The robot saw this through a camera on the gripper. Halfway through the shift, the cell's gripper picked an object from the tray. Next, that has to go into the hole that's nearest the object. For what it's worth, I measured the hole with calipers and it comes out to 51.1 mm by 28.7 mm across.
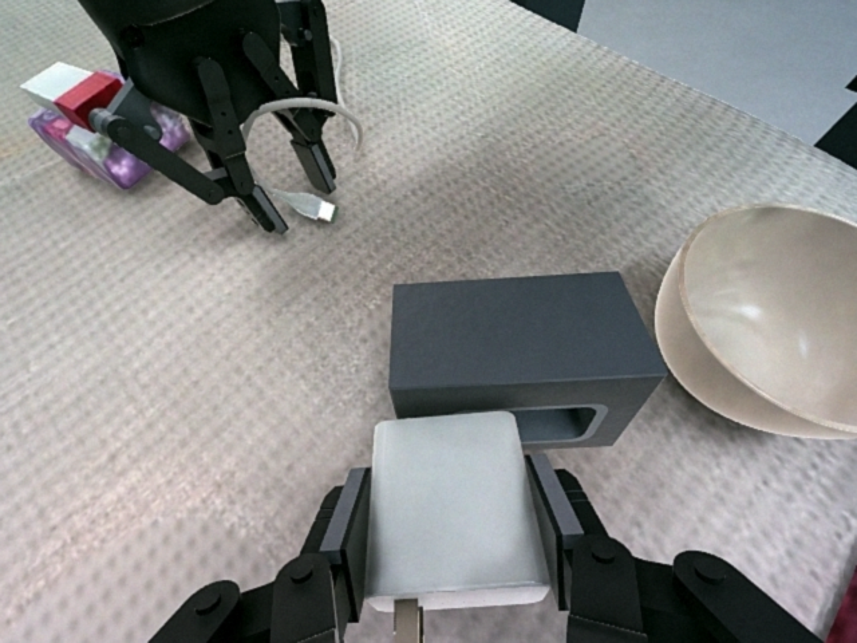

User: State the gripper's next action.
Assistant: Swing the object's tail end 4° farther from the camera, pivoting on its leading end. Shift the object 3.0 cm right and 1.1 cm farther from the camera. Then guide it straight in.
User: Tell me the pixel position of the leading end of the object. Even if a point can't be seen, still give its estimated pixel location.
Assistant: (445, 433)
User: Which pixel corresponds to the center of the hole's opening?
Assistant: (524, 427)
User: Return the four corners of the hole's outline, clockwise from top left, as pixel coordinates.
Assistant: (458, 413), (600, 406), (581, 439), (458, 444)
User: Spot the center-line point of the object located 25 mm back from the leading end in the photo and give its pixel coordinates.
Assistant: (451, 504)
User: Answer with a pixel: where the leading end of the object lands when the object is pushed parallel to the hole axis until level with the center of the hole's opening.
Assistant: (445, 422)
